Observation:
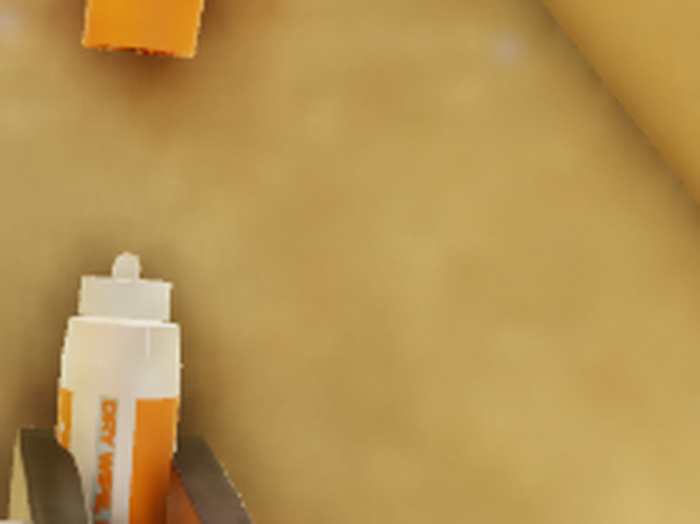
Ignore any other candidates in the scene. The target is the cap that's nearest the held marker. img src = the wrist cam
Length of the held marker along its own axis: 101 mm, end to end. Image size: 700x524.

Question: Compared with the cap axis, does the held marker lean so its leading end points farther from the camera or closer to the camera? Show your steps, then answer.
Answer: If it were straight, the held marker would be seen about 98° from end-on
It's seen about 90° from end-on
Its rear end leans 98 - 90 = 8° closer to the camera, so its leading end points farther from the camera
=> Farther
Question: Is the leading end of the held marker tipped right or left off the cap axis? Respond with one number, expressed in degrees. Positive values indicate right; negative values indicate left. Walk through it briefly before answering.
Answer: Leading end at [127, 253]
30 mm back along its center line: [114, 457]
If it were straight, that would be at [99, 449]
The difference has a component of 15.5 px right
At about 6.83 px/mm, that's 15.5 / 6.83 = 2.3 mm
Its rear end leans asin(2.3 / 30) = 4° that way, so its leading end points left
=> -4
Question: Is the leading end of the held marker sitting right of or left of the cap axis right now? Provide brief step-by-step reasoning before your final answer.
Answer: Leading end at [127, 253], cap at [137, 50]
Gap along the axis ≈ 28.5 mm
Pushed straight in, it lands at [157, 52]
Its miss has a component of 19.6 px right
Scale that way ≈ 7.25 px/mm
Offset = 19.6 / 7.25 = 2.7 mm
=> Right
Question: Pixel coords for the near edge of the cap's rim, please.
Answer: [137, 48]
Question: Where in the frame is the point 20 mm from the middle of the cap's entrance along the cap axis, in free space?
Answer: [117, 192]
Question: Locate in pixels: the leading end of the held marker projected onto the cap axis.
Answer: [109, 250]
